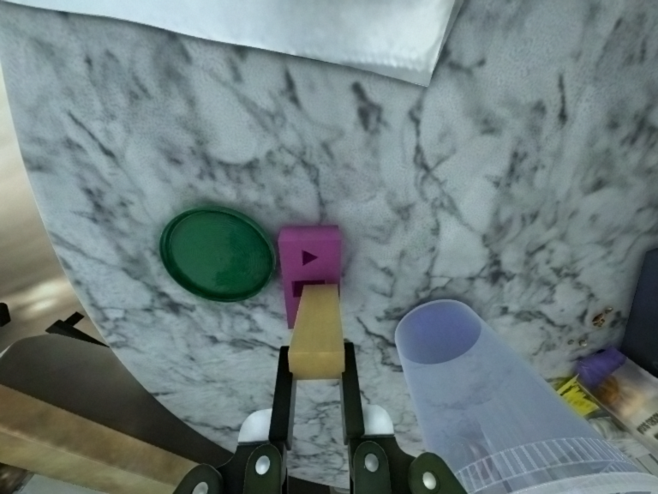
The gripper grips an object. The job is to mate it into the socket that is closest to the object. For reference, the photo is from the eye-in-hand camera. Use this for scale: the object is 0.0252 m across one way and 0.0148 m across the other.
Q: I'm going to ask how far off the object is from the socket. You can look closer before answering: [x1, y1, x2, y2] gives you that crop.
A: [220, 220, 410, 410]
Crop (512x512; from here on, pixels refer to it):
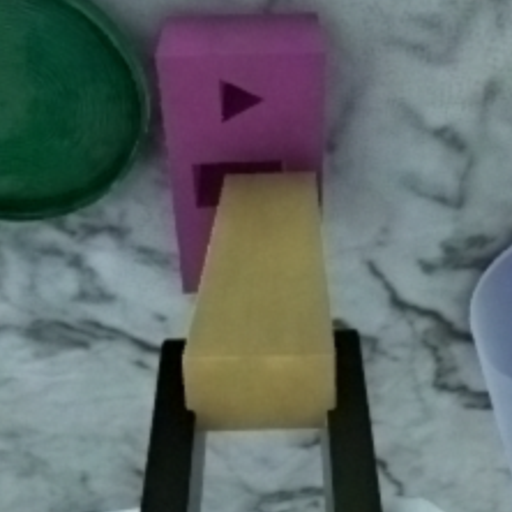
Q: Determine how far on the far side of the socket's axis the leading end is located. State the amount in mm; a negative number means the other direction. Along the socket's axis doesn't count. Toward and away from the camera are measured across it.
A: 0.3
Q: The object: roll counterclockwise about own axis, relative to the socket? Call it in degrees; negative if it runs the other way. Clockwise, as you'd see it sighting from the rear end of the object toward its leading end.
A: 1
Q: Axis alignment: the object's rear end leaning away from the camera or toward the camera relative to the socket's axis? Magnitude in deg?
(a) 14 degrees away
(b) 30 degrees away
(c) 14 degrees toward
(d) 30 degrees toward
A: c
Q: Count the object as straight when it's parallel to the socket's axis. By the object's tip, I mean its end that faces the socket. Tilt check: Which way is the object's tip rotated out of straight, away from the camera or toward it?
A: The tip is rotated 14° away from the camera.
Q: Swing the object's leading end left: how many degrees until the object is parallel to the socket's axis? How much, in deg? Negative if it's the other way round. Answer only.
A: 3
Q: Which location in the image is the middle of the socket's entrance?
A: (239, 184)
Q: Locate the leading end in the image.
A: (271, 196)
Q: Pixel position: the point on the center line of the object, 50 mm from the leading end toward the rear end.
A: (265, 305)
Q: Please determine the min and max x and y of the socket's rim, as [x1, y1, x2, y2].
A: [191, 160, 285, 207]
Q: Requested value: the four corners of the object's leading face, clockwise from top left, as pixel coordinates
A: (225, 173), (315, 170), (316, 219), (227, 221)
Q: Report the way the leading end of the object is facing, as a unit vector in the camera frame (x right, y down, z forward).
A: [-0.01, -0.25, 0.97]
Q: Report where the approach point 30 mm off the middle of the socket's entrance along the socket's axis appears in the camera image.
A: (238, 262)
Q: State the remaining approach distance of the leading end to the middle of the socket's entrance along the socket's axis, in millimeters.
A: 5.4 mm
